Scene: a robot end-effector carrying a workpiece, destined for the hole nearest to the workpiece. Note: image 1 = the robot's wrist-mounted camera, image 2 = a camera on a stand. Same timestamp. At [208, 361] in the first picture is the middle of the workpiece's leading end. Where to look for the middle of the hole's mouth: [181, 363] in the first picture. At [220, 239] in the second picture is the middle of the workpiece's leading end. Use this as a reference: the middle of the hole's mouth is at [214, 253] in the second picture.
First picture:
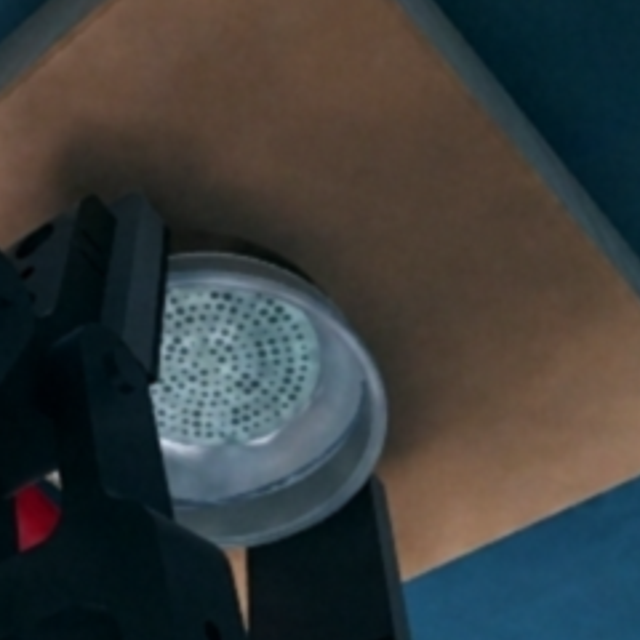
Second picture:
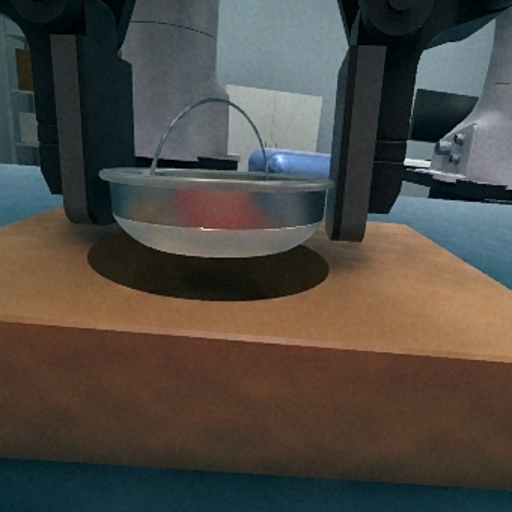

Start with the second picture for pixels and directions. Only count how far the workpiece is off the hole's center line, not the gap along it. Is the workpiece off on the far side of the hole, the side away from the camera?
Yes
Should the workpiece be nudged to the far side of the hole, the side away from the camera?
No
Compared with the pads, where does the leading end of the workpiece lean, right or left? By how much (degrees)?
0 deg
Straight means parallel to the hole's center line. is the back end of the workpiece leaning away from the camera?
yes
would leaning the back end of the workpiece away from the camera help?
no
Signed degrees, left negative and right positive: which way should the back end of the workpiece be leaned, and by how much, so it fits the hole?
+3°
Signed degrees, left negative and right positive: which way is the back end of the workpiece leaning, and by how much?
-3°
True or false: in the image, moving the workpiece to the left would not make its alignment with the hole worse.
True
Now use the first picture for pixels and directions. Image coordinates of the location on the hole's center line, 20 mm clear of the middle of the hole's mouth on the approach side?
[175, 456]
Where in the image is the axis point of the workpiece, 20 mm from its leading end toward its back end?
[205, 447]
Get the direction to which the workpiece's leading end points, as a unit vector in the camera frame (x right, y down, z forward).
[0.07, -0.55, 0.83]
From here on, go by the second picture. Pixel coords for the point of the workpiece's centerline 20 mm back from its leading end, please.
[222, 152]
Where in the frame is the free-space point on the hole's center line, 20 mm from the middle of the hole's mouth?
[219, 163]
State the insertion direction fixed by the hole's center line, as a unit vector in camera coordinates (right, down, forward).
[-0.10, 0.95, 0.29]
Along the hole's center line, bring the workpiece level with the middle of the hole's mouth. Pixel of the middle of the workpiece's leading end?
[220, 247]
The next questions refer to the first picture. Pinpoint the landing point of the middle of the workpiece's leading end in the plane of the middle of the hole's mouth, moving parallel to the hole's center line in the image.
[208, 352]
